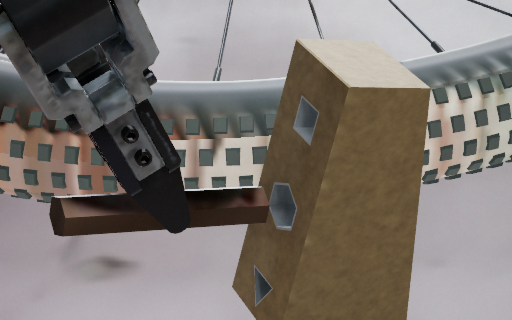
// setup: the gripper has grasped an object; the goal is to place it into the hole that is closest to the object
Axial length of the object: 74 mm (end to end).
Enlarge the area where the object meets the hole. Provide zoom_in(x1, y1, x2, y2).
zoom_in(160, 130, 310, 280)
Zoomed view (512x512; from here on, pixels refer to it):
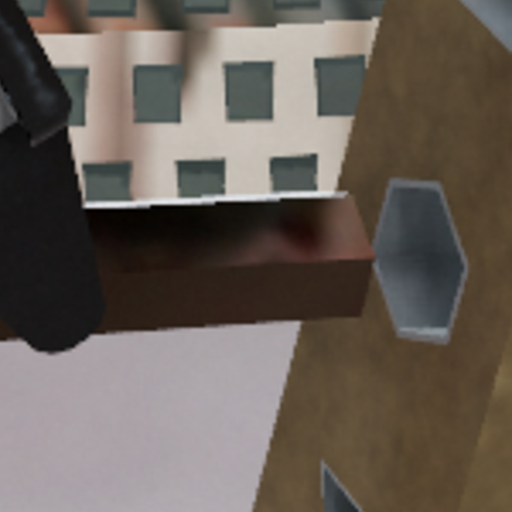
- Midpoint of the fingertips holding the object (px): (54, 306)
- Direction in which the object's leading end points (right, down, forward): [0.87, -0.05, 0.48]
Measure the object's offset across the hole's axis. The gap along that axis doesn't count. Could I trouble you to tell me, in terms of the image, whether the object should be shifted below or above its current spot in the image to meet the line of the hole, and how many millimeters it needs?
Below, 1.1 mm
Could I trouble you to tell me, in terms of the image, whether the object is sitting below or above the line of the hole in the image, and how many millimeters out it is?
Above, 1.1 mm
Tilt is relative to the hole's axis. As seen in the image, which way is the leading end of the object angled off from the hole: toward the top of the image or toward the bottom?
top
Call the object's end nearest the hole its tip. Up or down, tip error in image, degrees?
Up 2°
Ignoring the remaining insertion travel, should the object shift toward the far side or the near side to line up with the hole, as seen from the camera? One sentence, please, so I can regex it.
It should shift toward the near side.
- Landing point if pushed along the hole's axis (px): (405, 250)
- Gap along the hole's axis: 8.0 mm
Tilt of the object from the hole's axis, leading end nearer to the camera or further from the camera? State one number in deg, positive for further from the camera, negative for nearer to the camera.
0
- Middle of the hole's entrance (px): (418, 260)
